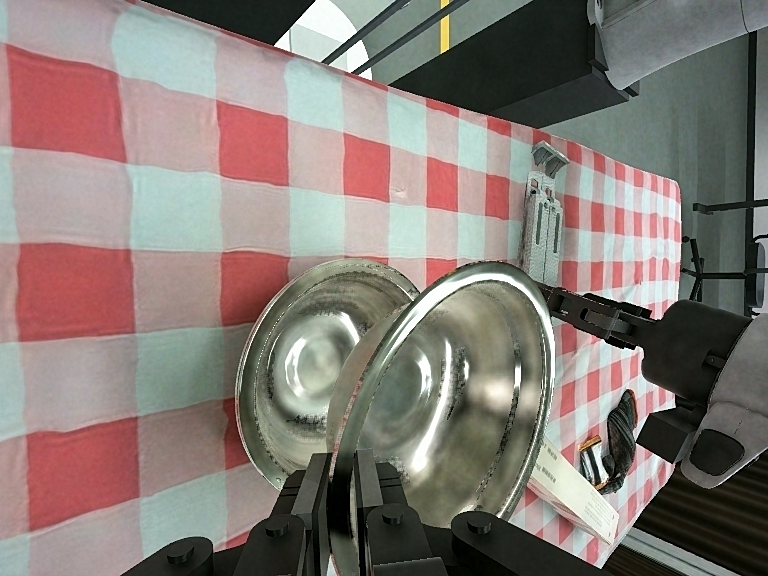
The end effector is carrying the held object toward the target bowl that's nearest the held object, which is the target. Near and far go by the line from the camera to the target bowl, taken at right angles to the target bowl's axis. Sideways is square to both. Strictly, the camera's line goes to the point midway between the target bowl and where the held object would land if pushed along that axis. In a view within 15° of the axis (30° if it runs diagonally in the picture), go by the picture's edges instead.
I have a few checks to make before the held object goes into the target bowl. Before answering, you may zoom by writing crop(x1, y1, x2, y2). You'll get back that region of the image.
crop(140, 206, 510, 576)
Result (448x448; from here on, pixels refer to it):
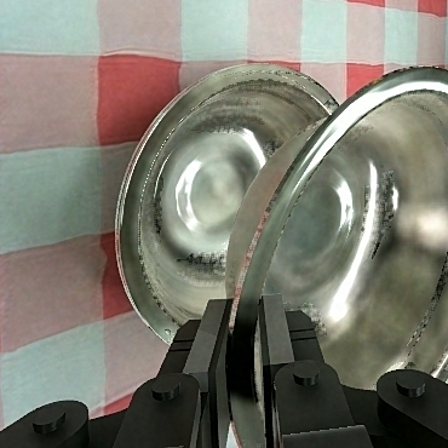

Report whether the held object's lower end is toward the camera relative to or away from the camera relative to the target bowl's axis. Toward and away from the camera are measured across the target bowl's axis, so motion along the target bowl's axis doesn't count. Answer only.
Toward

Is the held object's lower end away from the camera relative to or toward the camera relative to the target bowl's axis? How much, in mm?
Toward, 6.6 mm

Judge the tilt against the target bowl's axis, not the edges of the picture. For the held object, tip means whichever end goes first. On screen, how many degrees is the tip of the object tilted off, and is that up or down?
6°, up

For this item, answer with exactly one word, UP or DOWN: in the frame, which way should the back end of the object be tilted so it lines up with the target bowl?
UP

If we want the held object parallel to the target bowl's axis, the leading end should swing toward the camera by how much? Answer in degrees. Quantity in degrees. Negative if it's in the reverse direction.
-5

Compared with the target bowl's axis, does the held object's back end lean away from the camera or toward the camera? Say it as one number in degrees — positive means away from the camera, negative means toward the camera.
5
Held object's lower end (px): (310,227)
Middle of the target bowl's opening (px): (264,209)
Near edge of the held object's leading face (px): (244,205)
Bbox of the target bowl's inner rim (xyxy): [138, 80, 353, 345]
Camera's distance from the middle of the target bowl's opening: 22.2 cm
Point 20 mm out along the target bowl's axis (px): (291,219)
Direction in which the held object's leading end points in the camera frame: [-0.66, -0.15, 0.73]

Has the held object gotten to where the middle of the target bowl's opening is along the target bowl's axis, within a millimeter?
No
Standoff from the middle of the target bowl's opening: 39.0 mm
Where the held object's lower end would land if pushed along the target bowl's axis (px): (253,207)
